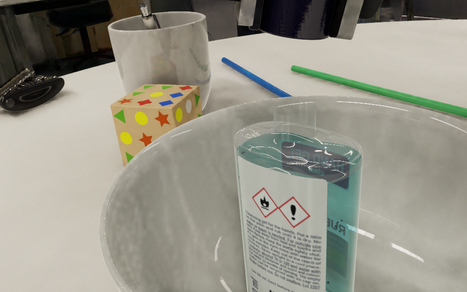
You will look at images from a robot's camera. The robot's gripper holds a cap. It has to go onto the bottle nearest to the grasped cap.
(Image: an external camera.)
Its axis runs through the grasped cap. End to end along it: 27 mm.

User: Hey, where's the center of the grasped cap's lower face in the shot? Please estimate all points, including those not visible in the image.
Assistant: (292, 31)
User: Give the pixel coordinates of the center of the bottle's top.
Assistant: (294, 131)
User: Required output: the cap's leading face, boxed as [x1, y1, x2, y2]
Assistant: [256, 23, 329, 40]
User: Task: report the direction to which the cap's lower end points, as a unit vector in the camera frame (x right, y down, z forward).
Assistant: [-0.10, 0.88, 0.46]
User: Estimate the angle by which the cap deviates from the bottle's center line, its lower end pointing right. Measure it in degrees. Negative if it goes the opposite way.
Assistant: -11
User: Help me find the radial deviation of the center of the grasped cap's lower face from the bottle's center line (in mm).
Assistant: 0 mm
